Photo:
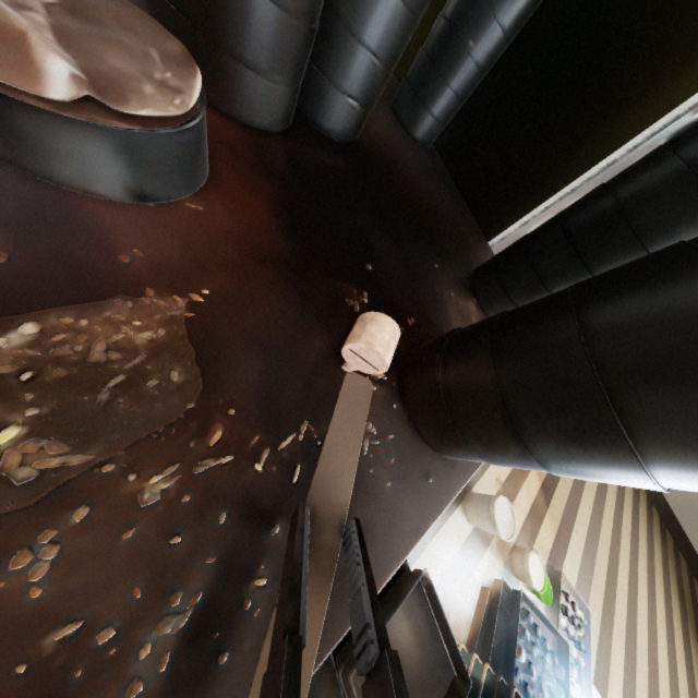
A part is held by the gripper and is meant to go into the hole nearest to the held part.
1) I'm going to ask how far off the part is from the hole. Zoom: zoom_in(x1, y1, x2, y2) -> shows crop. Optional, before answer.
zoom_in(260, 330, 480, 550)
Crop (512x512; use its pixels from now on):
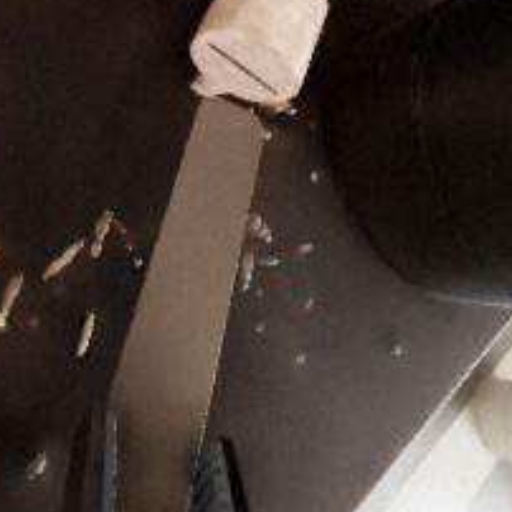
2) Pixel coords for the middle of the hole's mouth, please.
(243, 68)
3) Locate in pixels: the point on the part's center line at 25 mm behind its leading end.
(219, 166)
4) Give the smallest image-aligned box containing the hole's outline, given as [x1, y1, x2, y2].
[212, 46, 273, 90]
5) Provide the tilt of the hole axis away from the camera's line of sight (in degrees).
58°
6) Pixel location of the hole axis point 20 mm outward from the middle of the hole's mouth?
(224, 111)
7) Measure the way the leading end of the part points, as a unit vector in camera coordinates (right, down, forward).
[0.25, -0.80, 0.54]
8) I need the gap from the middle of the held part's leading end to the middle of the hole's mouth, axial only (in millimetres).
14.7 mm
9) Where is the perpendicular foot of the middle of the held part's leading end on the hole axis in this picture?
(229, 99)
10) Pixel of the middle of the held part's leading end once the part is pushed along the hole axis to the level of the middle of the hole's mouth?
(248, 74)
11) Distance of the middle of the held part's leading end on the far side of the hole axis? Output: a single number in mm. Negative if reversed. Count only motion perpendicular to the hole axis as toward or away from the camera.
2.3
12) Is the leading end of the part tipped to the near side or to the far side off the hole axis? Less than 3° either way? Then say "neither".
neither
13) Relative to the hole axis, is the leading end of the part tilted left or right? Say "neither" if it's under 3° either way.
left
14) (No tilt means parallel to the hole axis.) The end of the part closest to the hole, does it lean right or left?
It leans left.
